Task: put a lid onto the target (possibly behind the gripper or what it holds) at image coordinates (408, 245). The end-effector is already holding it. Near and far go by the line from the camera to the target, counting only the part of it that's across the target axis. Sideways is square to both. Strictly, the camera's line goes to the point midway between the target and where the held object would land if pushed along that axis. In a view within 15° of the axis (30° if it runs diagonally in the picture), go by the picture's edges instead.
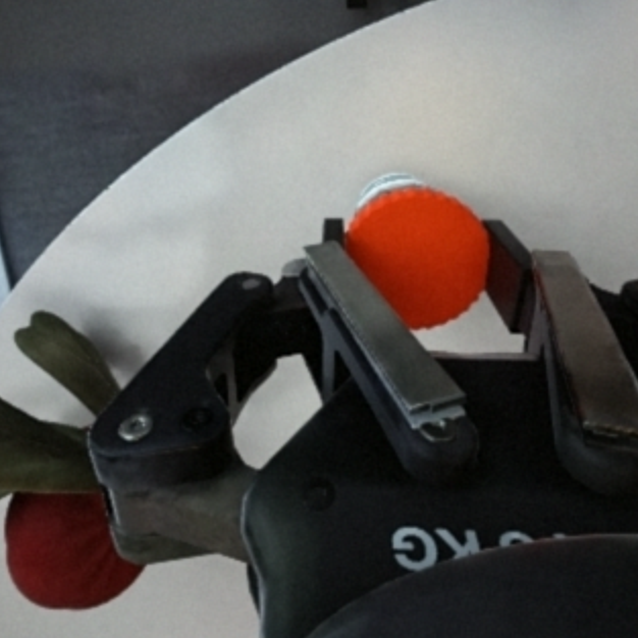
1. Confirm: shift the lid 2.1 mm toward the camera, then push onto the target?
No. Tilt the lid's back end 6 degrees toward the camera, pivoting on its leading end. Then make that move, and slide it straight on.
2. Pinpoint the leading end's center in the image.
(411, 256)
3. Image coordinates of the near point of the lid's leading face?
(389, 190)
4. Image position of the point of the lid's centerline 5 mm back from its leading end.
(414, 262)
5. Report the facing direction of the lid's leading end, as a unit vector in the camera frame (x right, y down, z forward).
[0.05, -0.31, 0.95]
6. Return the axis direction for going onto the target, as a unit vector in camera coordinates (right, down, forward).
[0.12, -0.22, 0.97]
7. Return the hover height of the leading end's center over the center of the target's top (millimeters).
6.7 mm
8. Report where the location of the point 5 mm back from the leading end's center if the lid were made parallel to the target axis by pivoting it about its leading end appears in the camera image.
(413, 261)
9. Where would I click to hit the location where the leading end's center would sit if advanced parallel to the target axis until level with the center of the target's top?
(409, 250)
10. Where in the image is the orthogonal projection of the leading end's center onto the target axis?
(410, 251)
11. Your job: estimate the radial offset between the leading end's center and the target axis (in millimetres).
2.1 mm
